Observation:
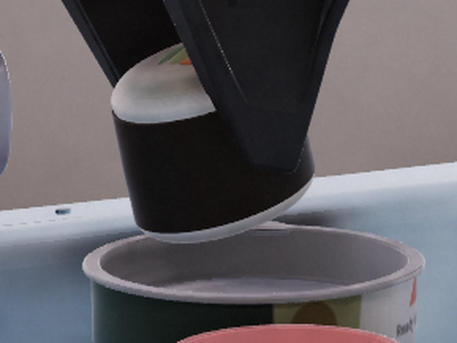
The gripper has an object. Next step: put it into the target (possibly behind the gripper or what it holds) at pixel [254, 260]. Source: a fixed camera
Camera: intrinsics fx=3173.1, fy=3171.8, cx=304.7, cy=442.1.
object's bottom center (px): (229, 216)
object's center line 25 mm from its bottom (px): (200, 95)
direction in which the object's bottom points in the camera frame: [0.21, 0.89, 0.40]
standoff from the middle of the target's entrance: 9.0 mm
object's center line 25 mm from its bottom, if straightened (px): (228, 88)

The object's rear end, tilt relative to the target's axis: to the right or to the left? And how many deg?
left, 12.1°

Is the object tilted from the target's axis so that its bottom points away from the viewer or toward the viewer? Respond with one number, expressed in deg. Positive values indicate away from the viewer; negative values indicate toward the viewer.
8.8

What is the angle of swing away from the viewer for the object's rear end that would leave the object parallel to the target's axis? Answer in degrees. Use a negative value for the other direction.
8.8

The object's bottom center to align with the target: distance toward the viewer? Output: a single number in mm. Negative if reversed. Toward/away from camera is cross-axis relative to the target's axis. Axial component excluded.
-1.3
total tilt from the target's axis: 14.9°
